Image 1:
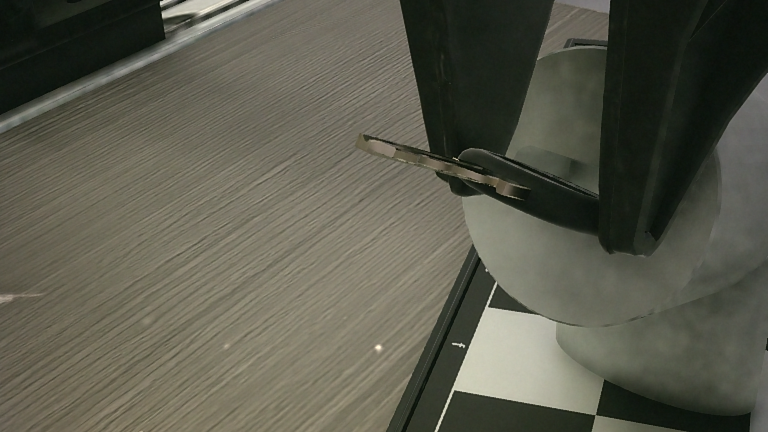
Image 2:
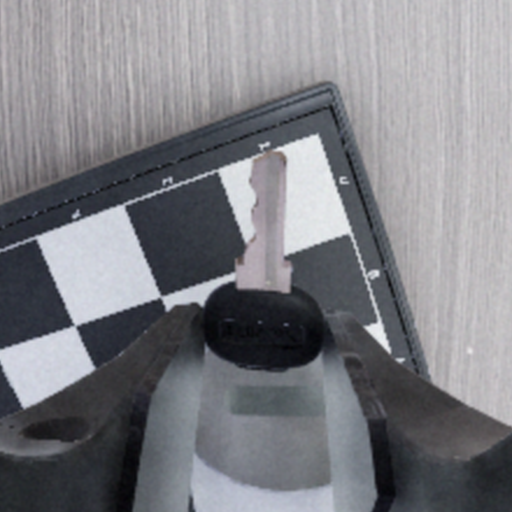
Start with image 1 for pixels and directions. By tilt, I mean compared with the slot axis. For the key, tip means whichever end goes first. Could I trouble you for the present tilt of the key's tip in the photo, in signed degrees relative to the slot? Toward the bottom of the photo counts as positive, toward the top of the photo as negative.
+9°

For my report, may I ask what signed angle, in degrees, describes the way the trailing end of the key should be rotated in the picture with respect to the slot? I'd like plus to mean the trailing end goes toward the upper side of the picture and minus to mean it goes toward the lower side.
-9°

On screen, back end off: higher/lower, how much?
Higher, 9°

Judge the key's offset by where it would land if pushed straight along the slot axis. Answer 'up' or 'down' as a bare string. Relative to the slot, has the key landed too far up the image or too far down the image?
down

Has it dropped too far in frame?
Yes

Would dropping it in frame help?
No

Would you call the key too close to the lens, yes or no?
Yes

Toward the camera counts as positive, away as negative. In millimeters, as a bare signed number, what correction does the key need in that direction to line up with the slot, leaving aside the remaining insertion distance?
-5

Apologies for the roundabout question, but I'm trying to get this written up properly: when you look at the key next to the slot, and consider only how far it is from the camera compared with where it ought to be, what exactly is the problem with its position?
It's too close to the camera

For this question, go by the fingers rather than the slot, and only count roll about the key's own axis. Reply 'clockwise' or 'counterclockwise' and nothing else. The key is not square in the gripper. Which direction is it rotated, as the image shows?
clockwise

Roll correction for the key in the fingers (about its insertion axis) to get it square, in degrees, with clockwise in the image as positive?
-5°

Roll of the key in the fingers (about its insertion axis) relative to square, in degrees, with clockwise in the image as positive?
5°

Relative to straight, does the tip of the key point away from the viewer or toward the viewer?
away

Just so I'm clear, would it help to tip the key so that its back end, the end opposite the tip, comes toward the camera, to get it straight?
No

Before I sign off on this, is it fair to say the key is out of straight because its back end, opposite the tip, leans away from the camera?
No

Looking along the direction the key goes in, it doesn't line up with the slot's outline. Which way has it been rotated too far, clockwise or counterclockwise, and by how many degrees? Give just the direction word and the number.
clockwise 5

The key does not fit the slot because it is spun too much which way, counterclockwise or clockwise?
clockwise

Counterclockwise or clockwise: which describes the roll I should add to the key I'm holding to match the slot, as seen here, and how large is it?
Counterclockwise, 5°.
